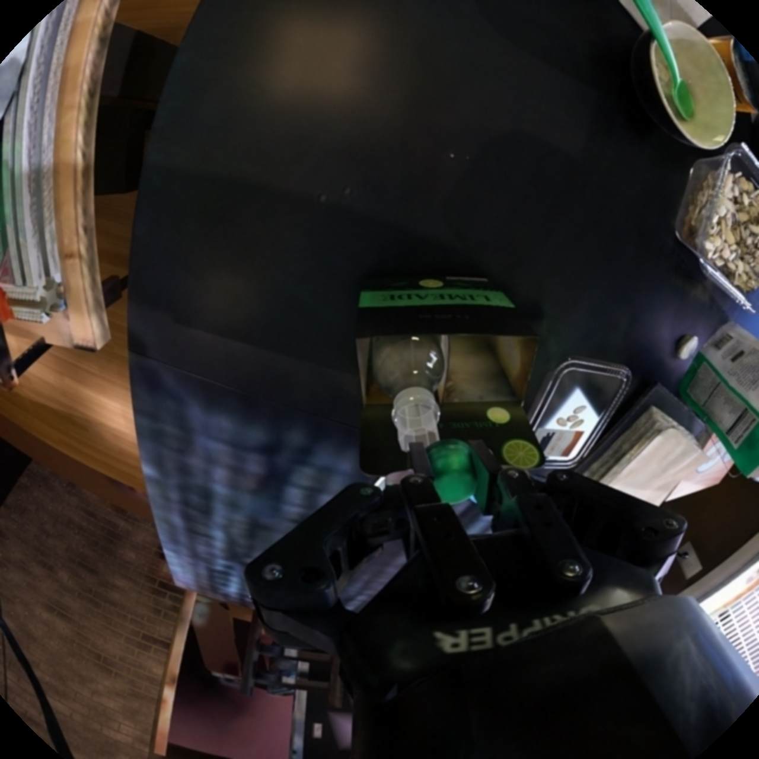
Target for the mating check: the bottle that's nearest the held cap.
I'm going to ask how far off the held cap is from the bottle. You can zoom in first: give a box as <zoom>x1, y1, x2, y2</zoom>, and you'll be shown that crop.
<zoom>370, 390, 510, 530</zoom>
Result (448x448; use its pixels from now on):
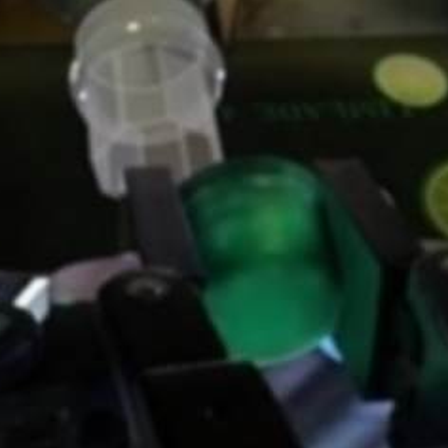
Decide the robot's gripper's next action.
Shift the held cap 11 mm left and 6 mm closer to the camera. Then push it straight on.
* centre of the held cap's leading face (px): [242, 212]
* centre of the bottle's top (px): [159, 163]
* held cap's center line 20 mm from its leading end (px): [261, 316]
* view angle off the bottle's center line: 46°
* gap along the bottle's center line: 7 mm
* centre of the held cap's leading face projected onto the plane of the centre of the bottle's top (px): [235, 178]
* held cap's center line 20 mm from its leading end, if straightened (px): [262, 316]
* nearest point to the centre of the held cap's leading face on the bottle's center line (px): [163, 198]
